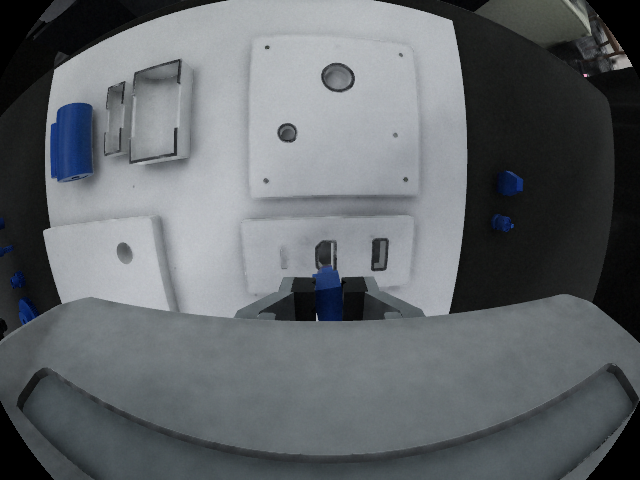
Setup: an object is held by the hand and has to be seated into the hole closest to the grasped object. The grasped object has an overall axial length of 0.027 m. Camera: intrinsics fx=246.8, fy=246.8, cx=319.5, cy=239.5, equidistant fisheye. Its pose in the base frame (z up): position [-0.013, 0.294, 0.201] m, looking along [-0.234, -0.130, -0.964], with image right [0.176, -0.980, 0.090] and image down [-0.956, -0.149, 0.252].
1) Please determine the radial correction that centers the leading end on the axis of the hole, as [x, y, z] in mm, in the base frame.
[2.8, -3.1, 0.0]
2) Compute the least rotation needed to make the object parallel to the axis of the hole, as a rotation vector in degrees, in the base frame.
[1, 2, 0]
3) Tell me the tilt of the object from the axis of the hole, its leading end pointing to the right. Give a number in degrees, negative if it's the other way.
2
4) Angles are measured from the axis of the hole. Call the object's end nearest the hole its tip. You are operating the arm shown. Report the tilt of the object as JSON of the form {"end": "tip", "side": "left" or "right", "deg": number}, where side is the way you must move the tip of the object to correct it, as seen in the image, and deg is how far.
{"end": "tip", "side": "left", "deg": 2}
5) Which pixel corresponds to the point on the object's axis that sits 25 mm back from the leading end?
[331, 306]
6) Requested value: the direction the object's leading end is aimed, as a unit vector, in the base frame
[0.04, -0.02, -1.00]
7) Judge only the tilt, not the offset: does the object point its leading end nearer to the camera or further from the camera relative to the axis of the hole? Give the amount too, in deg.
nearer, 1°
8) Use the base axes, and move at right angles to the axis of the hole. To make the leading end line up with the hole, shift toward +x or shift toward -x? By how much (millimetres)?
+x, 2.8 mm
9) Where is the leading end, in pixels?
[326, 281]
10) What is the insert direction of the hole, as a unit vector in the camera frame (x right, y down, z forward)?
[-0.09, -0.25, 0.96]
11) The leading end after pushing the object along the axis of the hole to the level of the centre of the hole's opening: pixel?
[320, 260]
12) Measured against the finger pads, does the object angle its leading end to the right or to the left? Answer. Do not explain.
left
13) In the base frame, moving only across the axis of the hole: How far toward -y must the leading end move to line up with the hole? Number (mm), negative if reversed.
3.1
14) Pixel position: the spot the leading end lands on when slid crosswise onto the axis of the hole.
[333, 277]
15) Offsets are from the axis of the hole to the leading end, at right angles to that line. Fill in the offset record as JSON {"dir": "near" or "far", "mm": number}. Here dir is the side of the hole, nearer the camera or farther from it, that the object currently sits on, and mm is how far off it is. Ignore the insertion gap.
{"dir": "far", "mm": 1.1}
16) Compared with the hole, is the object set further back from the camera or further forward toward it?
Further back
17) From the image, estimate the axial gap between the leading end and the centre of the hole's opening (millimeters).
33.6 mm
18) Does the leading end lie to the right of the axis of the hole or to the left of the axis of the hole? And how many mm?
left, 4.0 mm
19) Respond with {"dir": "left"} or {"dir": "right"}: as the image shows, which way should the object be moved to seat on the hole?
{"dir": "right"}
